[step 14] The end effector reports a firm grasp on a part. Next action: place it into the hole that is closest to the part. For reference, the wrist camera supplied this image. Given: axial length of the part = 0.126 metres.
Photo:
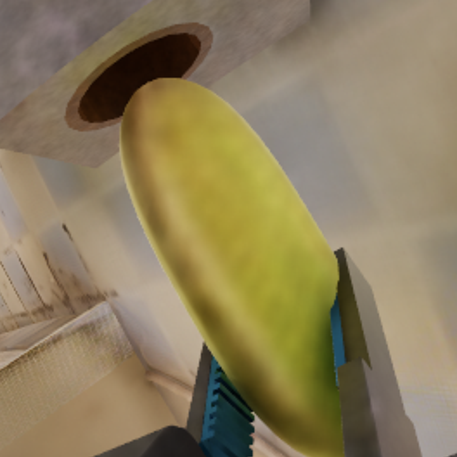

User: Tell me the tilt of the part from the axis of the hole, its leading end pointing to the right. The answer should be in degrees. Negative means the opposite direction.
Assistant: 4.1

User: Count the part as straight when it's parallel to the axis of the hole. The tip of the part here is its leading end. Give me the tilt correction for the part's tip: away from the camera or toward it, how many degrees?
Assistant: Toward the camera, 4.9°
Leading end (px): (149, 87)
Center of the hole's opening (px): (140, 80)
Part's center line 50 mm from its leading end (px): (229, 228)
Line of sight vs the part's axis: 65.2°
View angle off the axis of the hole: 69.0°
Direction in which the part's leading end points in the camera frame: [-0.49, -0.87, 0.06]
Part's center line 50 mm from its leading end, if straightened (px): (240, 222)
